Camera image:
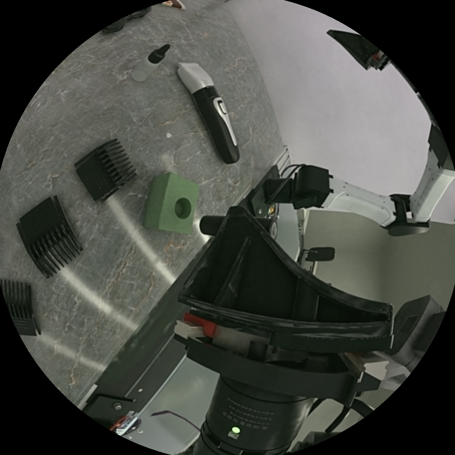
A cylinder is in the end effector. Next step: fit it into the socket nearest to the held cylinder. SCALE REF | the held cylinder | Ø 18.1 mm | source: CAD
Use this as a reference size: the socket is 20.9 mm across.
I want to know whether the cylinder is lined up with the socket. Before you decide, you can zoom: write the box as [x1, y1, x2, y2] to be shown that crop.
[150, 170, 250, 270]
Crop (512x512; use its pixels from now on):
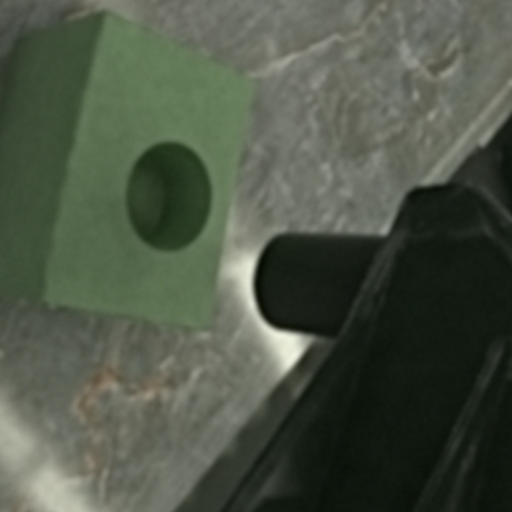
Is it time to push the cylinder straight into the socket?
Not yet. Move the cylinder 14.5 mm toward the top of the picture and 10.4 mm nearer to the camera. Then push it straight in.
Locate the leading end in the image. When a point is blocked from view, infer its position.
(284, 281)
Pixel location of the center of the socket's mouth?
(170, 196)
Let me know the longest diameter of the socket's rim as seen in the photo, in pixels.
111 px
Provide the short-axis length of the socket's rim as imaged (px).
86 px
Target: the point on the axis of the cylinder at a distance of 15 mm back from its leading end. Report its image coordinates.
(350, 287)
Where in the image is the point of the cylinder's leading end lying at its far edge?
(317, 281)
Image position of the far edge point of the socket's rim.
(212, 200)
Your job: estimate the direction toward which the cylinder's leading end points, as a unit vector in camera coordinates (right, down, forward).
[-0.82, -0.07, 0.56]
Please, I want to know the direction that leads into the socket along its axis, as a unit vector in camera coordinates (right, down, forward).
[-0.81, -0.08, 0.58]
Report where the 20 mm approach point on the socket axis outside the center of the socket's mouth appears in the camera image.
(243, 196)
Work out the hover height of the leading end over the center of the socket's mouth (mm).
20.9 mm
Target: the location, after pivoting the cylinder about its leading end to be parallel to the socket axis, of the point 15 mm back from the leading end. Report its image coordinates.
(349, 287)
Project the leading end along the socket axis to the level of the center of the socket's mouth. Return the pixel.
(207, 273)
